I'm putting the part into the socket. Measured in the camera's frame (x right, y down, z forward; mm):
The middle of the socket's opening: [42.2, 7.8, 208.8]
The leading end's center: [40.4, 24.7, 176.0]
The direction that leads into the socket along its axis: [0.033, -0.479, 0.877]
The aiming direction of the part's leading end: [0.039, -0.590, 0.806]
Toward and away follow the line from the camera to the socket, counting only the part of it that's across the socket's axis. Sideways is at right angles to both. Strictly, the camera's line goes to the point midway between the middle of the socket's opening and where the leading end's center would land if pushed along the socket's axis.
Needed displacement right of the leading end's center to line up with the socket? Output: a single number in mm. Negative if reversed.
0

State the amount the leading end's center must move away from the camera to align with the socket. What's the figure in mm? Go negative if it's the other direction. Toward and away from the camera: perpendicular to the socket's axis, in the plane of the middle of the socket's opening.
1

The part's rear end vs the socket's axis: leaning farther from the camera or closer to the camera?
Farther

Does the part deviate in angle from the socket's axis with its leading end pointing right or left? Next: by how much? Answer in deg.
Right, 3 degrees
